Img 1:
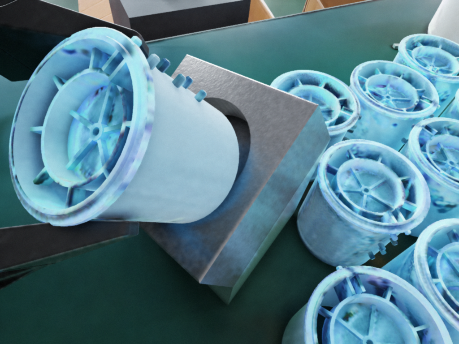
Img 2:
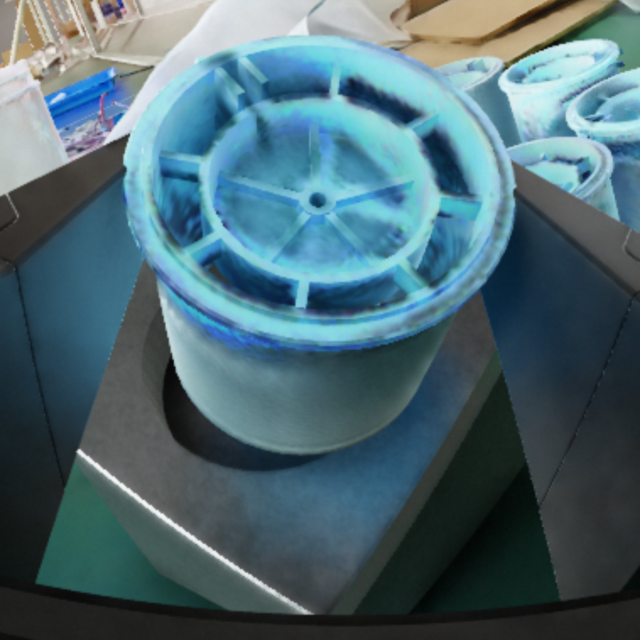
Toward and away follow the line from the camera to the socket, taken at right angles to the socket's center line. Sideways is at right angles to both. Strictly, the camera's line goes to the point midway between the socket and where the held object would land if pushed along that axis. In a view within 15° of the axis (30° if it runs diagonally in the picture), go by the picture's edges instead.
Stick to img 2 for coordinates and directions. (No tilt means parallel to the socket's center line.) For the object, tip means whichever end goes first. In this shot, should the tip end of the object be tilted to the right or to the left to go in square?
It should be tilted to the right.

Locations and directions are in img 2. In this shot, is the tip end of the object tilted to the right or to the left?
It's tilted to the left.

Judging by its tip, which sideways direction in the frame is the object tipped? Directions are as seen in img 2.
Left

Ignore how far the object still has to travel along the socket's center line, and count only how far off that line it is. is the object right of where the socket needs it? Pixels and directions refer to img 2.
yes

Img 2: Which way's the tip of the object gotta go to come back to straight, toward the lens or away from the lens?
Toward

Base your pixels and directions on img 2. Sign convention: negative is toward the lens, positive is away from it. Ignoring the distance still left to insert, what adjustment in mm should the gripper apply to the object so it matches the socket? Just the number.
2.2

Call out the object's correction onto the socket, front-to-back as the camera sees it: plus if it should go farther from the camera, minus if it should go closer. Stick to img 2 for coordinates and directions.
+2.2 mm
